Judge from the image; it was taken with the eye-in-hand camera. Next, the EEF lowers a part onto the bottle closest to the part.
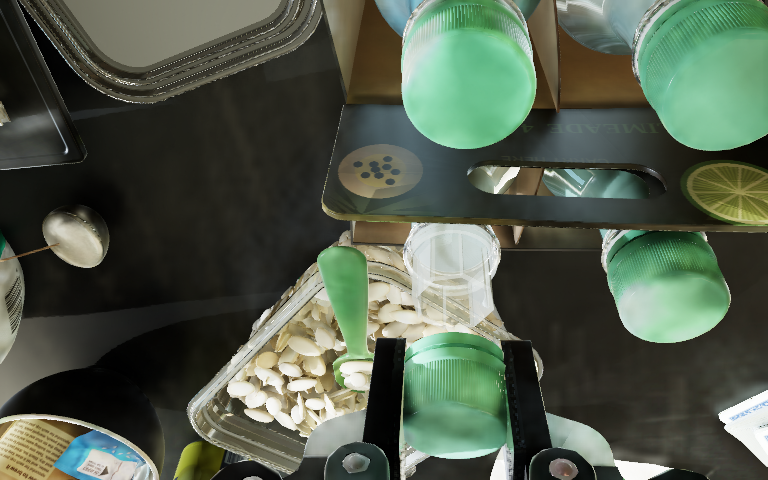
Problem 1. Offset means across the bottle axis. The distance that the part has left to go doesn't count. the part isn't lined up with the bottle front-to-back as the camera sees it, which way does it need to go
forward, toward the camera
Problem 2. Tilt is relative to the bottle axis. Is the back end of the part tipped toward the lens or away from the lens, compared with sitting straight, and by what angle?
Away from the lens, 5°
